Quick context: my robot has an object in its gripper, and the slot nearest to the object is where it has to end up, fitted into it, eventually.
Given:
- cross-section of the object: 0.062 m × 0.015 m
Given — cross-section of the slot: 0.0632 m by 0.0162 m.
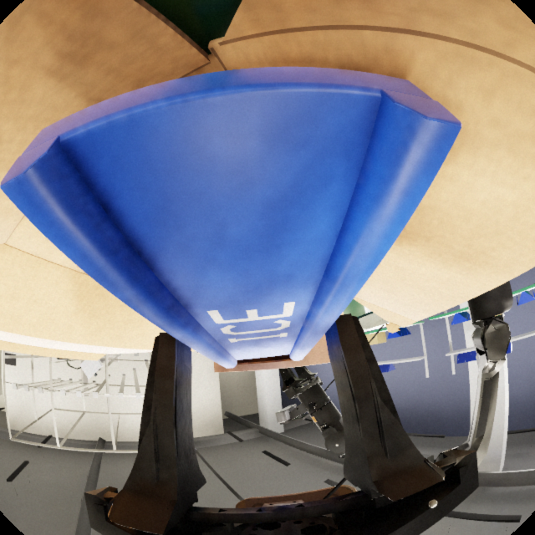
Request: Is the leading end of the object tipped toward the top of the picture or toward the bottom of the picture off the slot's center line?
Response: Down
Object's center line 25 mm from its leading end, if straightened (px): [262, 356]

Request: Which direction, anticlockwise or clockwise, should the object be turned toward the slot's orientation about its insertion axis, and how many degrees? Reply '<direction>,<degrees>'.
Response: clockwise,2

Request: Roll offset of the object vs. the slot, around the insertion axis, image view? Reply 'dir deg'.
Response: ccw 2
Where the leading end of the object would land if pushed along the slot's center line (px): [263, 355]
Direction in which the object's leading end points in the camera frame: [0.02, 0.48, 0.88]

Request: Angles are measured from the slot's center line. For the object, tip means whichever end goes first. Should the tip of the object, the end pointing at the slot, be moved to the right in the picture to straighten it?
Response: No

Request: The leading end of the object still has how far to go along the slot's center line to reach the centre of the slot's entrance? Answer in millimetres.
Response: Hard to tell from nearly end-on: about 0 to 21 mm. A side view would help.
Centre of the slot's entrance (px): [265, 353]
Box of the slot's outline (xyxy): [226, 340, 304, 365]

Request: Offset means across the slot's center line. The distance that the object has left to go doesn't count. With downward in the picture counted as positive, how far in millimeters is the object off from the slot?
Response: +2 mm

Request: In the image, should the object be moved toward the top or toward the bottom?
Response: Top

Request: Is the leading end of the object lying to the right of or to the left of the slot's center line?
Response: Left

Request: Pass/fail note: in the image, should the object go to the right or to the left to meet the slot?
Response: To the right
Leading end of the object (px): [263, 355]
